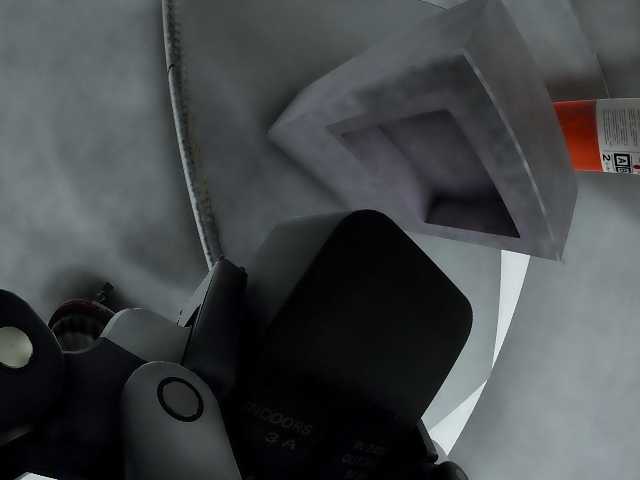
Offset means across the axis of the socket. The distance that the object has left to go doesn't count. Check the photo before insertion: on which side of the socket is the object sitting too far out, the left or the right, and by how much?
The left, 2.4 mm

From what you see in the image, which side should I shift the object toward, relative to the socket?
The right

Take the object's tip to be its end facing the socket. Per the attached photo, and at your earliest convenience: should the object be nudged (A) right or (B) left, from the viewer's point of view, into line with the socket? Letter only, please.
A

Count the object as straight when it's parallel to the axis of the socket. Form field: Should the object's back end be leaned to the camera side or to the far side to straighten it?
The back end should be leaned 5.0° to the far side.

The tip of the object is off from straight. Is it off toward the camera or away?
away

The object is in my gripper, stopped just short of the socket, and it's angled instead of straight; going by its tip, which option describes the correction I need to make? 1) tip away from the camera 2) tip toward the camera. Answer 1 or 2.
2
